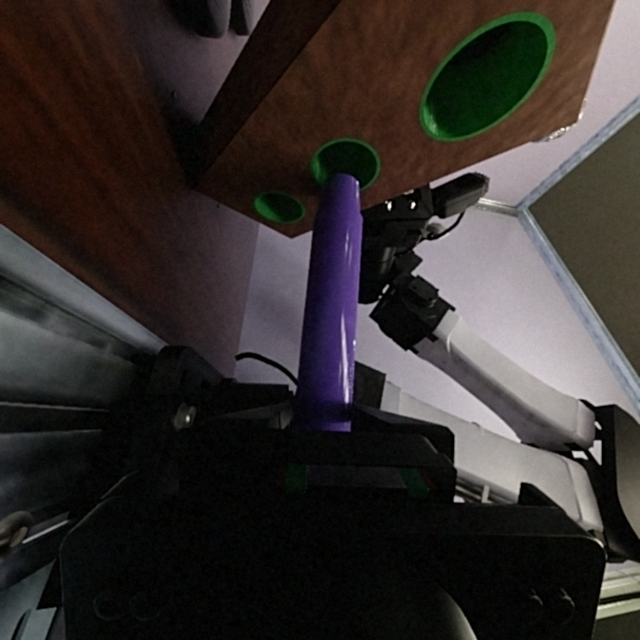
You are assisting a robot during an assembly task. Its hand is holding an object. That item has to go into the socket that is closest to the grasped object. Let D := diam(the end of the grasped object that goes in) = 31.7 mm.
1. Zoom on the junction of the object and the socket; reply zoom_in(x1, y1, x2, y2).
zoom_in(180, 60, 450, 330)
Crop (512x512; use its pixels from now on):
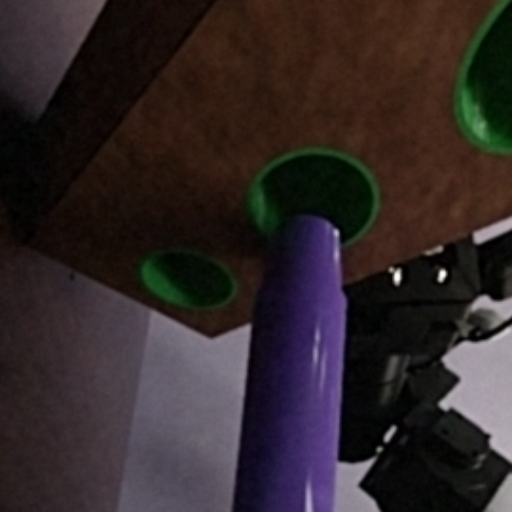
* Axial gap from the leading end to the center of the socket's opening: 0.9 mm
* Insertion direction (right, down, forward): [0.06, -0.99, 0.08]
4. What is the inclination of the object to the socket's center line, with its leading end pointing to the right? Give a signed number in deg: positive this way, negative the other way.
1
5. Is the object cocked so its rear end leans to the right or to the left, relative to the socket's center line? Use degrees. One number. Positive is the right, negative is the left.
-1
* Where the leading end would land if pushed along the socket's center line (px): (304, 237)
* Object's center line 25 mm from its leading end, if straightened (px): (300, 309)
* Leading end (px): (304, 239)
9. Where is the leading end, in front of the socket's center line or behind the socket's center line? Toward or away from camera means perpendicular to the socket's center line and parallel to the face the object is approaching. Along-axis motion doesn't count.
Behind
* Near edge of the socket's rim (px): (315, 154)
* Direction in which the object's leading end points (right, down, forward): [0.08, -0.99, 0.07]
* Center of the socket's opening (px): (312, 209)
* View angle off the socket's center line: 50°
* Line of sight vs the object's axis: 53°
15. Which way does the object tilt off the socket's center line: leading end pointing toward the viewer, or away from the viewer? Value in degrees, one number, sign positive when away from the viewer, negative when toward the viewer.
0
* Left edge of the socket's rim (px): (252, 209)
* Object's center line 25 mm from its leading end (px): (299, 309)
